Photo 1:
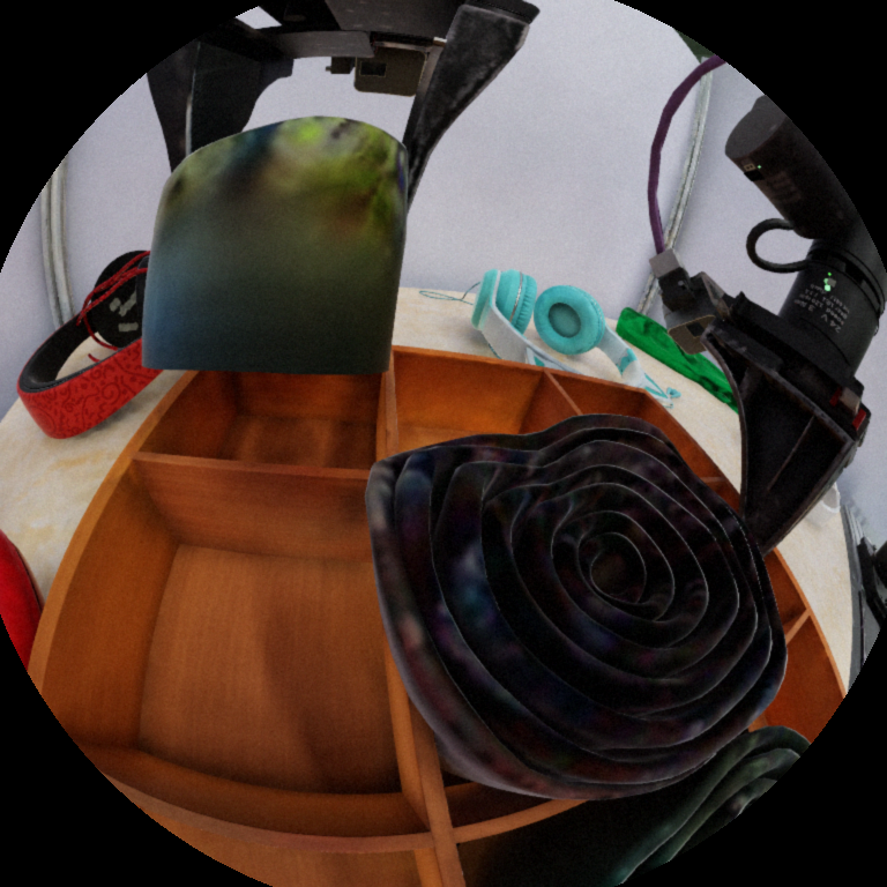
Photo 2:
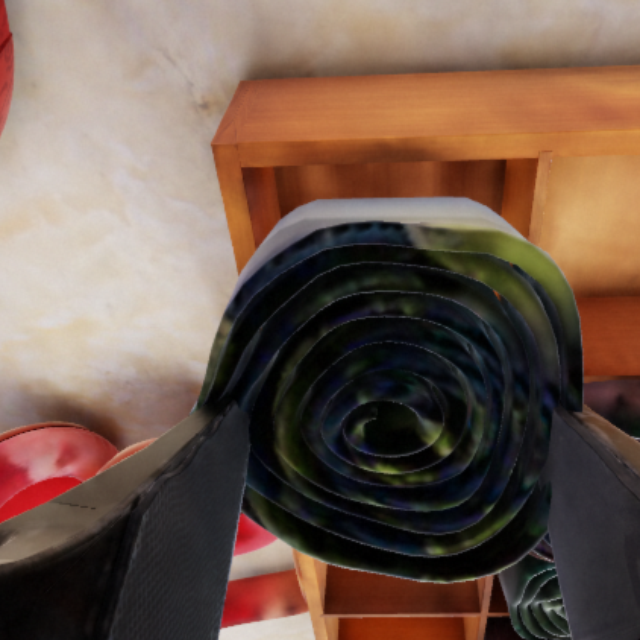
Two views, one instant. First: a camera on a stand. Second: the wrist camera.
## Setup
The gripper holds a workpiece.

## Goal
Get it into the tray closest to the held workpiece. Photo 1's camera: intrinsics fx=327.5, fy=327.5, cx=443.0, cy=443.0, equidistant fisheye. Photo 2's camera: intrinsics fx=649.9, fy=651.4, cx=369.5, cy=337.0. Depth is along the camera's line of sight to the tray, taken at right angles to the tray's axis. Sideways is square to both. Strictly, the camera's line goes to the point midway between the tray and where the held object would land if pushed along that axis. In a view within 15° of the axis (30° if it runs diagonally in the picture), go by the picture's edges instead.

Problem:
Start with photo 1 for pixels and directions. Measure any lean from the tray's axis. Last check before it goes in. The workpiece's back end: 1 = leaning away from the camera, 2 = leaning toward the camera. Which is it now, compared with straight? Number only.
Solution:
1
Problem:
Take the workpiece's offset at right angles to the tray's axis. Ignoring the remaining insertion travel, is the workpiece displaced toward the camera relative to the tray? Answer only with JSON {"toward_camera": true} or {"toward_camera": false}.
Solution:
{"toward_camera": true}
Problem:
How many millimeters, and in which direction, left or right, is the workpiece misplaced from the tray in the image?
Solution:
2 mm, left
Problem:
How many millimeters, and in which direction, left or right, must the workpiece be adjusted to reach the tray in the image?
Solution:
2 mm, right
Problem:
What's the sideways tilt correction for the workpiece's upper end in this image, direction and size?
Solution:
Left, 6°
